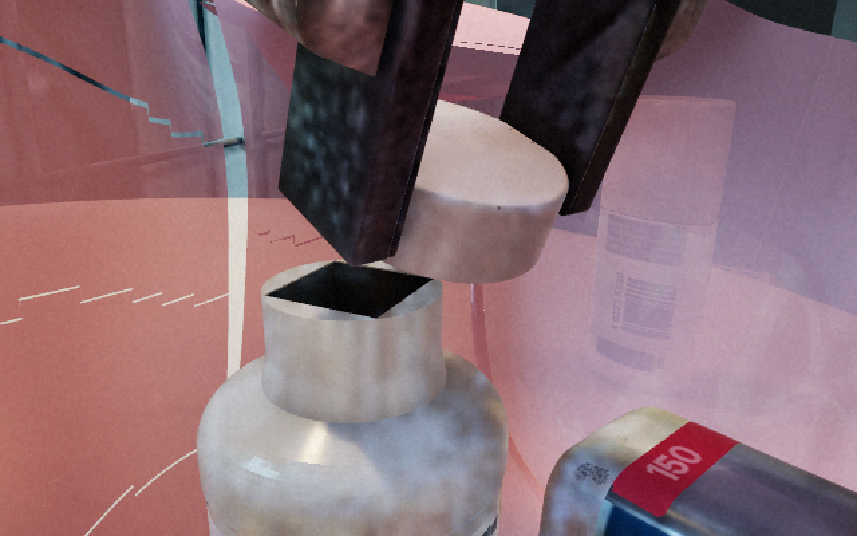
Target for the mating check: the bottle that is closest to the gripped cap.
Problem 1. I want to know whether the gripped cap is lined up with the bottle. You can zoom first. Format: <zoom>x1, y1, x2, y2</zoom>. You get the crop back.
<zoom>140, 30, 630, 520</zoom>
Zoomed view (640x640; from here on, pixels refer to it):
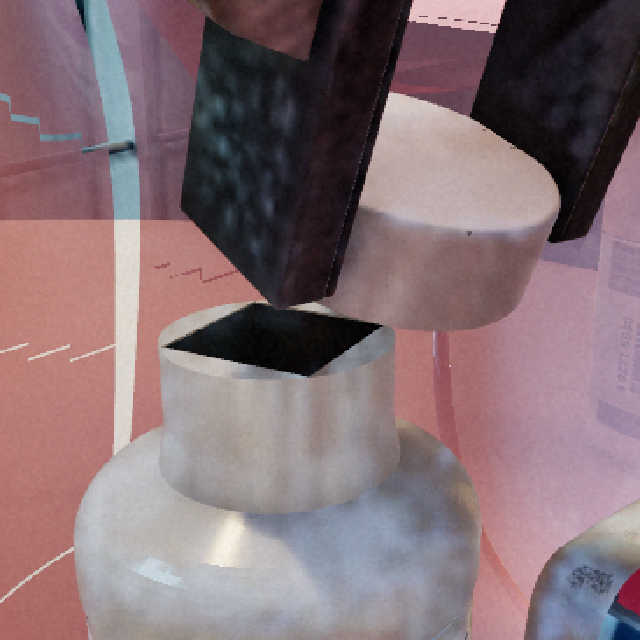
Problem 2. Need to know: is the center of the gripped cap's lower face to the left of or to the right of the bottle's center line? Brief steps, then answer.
Leading end at [382, 240], bottle at [278, 334]
Gap along the axis ≈ 11.8 mm
Pushed straight on, it lands at [380, 326]
Its miss has a component of 102.4 px to the right
Scale that way ≈ 7.65 px/mm
Offset = 102.4 / 7.65 = 13.4 mm
Final answer: right
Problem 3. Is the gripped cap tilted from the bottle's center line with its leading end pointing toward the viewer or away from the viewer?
away
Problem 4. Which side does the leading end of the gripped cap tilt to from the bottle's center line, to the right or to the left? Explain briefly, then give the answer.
Leading end at [382, 240]
10 mm back along its center line: [403, 171]
If it were straight, that would be at [383, 162]
The difference has a component of 18.6 px to the right
At about 8.07 px/mm, that's 18.6 / 8.07 = 2.3 mm
Its top leans asin(2.3 / 10) = 13° that way, so its leading end points to the left
Final answer: left
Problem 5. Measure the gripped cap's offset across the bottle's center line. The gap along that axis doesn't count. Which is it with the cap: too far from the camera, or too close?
Too far from the camera, 2.9 mm.
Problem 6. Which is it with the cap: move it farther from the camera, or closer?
Move it closer to the camera, 2.9 mm.
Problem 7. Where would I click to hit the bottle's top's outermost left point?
[158, 335]
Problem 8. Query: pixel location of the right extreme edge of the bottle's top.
[396, 333]
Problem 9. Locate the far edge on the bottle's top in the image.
[284, 299]
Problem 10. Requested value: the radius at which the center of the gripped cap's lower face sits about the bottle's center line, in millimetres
13.7 mm
